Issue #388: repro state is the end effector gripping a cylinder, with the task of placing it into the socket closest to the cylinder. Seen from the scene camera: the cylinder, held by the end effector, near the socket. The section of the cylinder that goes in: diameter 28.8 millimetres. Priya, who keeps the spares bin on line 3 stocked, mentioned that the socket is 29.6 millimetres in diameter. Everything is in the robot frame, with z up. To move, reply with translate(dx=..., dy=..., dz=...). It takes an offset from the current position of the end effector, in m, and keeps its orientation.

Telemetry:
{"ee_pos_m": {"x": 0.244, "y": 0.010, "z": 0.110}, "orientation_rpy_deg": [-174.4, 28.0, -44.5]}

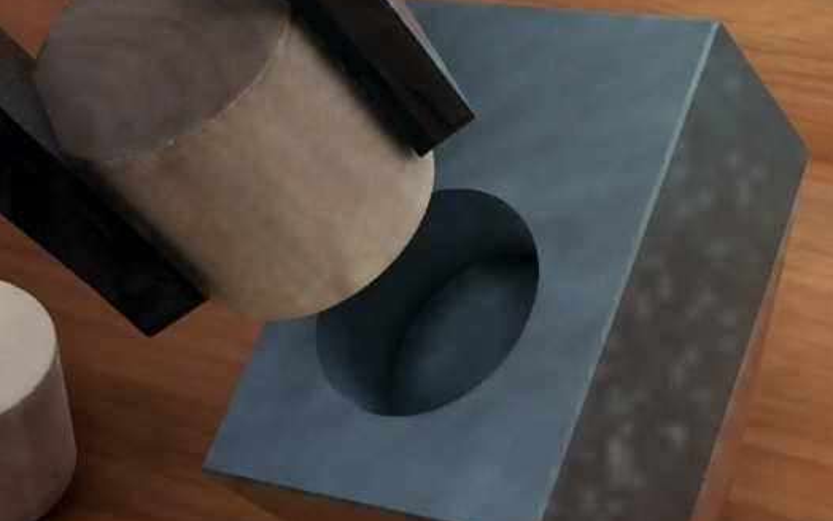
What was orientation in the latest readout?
[-174.4, 28.0, -44.5]
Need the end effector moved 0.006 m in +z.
translate(dx=0.000, dy=0.000, dz=0.006)
